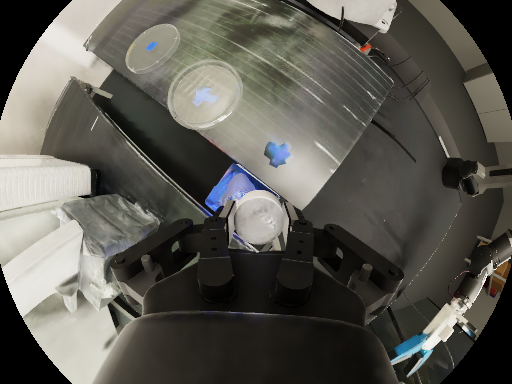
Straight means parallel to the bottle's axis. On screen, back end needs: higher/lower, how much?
Higher, 5°
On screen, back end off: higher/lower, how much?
Lower, 5°
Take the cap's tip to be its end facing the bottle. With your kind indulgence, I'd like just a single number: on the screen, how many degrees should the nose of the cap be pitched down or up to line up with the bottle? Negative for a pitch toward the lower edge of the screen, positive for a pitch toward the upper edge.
-5°
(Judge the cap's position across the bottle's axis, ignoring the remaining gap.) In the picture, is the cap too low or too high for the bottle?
It's too high in the picture.
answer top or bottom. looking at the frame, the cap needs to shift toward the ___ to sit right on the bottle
bottom
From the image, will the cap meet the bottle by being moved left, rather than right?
Yes
